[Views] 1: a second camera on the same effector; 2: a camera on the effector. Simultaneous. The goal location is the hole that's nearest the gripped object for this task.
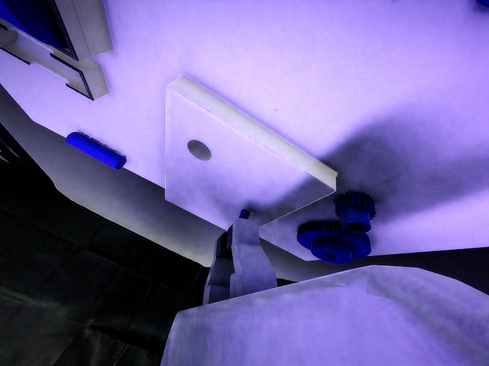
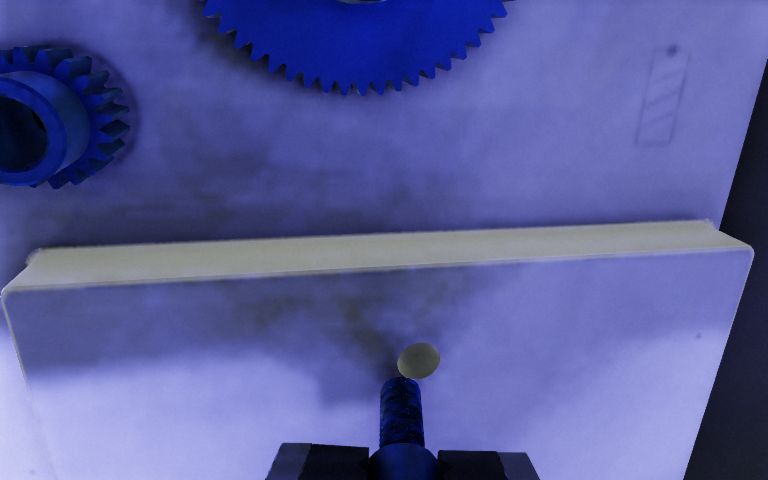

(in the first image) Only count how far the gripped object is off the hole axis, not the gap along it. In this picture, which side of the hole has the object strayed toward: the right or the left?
It has strayed toward the left.
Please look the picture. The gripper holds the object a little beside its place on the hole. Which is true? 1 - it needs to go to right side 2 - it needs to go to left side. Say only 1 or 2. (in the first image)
1
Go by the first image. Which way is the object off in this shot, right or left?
It's off to the left.
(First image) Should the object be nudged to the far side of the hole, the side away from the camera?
Yes
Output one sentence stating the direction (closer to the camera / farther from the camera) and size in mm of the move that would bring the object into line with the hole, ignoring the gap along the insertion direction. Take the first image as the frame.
Move it 5.6 mm farther from the camera.
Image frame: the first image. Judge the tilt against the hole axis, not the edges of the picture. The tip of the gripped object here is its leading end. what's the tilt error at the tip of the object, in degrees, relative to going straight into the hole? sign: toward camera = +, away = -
-11°
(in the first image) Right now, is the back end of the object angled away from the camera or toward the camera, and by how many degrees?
Toward the camera, 11 degrees
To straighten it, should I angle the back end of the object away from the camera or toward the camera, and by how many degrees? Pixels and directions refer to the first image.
Away from the camera, 11 degrees
